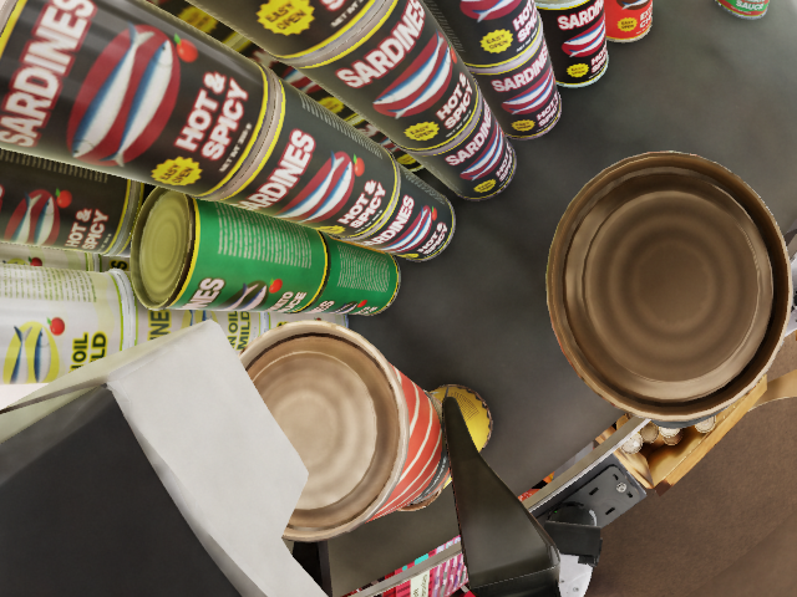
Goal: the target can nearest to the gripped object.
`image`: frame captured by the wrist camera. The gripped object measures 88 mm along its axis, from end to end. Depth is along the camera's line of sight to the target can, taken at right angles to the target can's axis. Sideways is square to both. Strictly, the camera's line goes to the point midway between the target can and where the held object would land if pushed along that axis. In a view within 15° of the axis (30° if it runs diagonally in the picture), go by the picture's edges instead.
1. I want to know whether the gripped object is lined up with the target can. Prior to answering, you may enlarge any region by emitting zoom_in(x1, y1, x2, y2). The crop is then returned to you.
zoom_in(180, 207, 570, 597)
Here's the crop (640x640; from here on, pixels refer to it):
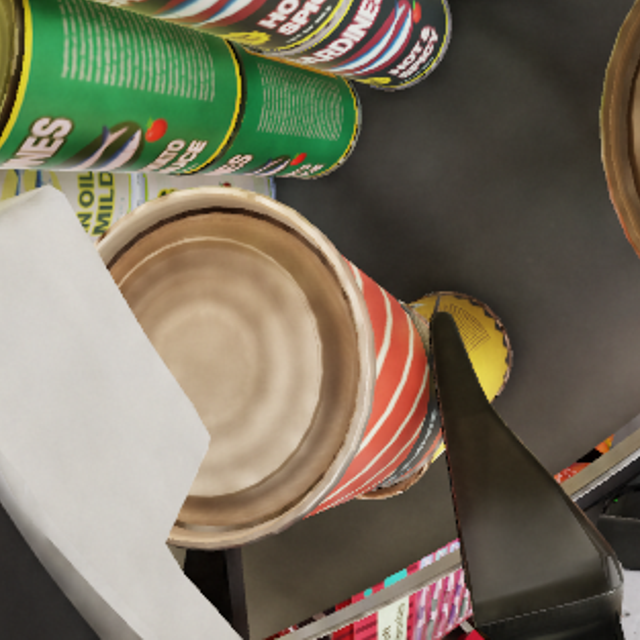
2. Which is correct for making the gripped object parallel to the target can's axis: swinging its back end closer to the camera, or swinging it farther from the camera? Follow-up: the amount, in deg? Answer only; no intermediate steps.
Farther, 20.3°
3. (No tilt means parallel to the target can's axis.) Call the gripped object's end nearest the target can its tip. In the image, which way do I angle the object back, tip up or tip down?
Tip up
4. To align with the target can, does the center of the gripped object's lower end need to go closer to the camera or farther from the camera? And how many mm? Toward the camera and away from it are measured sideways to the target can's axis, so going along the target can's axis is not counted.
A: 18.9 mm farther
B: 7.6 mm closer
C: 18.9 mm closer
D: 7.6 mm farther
A
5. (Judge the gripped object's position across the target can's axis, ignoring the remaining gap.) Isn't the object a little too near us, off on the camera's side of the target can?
Yes
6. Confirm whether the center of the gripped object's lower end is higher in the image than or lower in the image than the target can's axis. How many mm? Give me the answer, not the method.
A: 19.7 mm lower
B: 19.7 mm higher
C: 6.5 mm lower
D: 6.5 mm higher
D
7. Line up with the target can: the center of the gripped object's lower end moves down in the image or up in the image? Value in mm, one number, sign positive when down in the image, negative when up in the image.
6.5
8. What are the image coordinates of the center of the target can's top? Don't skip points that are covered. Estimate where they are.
[351, 420]
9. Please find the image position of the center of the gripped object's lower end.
[355, 391]
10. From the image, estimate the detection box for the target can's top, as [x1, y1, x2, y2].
[276, 334, 436, 500]
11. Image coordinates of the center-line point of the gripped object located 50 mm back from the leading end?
[284, 381]
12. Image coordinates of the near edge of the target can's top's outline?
[419, 378]
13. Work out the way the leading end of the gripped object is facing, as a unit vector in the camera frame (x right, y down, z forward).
[0.27, 0.38, 0.89]
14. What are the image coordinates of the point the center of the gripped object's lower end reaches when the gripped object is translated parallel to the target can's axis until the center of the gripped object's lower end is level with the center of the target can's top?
[385, 373]
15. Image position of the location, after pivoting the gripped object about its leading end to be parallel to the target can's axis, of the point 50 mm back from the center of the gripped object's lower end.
[238, 455]
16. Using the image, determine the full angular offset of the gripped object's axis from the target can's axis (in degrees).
22.1°
